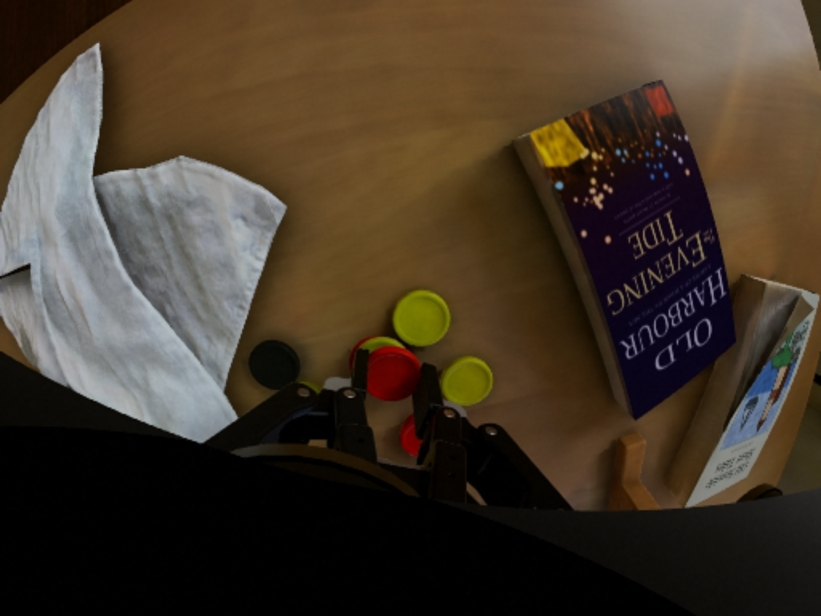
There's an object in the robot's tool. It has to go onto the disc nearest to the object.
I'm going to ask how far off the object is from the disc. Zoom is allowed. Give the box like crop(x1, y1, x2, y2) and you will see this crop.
crop(300, 260, 470, 430)
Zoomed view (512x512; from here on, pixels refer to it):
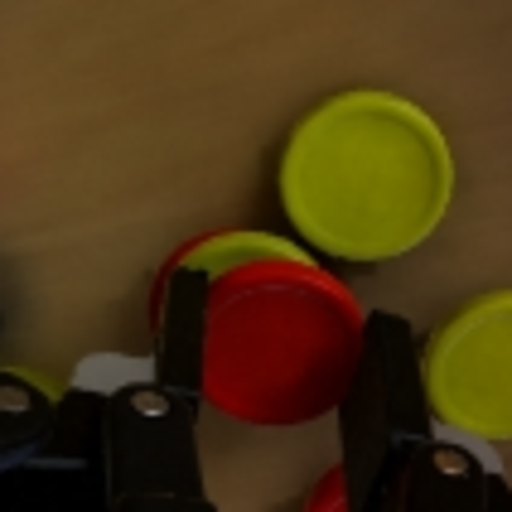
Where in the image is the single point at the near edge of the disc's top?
(248, 241)
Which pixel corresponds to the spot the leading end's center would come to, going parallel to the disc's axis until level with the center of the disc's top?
(274, 311)
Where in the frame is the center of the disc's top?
(247, 321)
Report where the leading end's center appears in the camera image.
(274, 336)
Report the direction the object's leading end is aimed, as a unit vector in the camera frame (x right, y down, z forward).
[-0.06, -0.37, 0.93]
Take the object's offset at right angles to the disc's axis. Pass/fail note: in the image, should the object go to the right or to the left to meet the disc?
To the left
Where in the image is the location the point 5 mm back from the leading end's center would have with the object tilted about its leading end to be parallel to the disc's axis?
(274, 350)
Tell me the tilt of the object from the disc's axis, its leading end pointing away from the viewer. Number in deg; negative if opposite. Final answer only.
-3.6
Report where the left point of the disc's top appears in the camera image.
(160, 318)
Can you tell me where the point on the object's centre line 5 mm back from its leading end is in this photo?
(275, 351)
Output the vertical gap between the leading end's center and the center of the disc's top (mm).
10.0 mm
